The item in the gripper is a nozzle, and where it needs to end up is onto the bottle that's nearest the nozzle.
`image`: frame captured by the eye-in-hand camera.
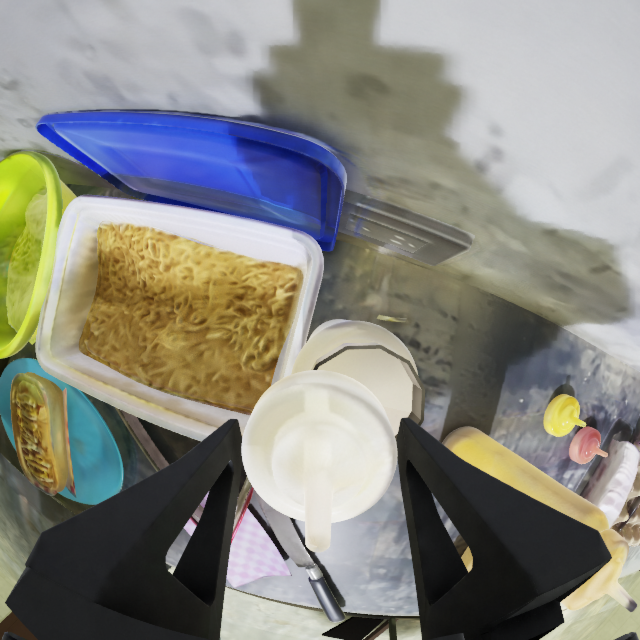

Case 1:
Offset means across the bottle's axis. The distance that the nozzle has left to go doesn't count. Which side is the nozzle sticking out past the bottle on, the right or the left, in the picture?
left
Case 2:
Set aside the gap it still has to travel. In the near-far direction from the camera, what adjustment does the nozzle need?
Move it nearer the camera.
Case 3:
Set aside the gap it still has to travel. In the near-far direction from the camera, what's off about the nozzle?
It's too far from the camera.
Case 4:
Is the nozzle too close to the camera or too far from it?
Too far
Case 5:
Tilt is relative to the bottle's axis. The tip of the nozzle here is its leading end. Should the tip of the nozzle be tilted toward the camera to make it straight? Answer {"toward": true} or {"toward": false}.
{"toward": false}
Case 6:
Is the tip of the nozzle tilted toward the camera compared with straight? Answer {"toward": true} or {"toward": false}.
{"toward": true}
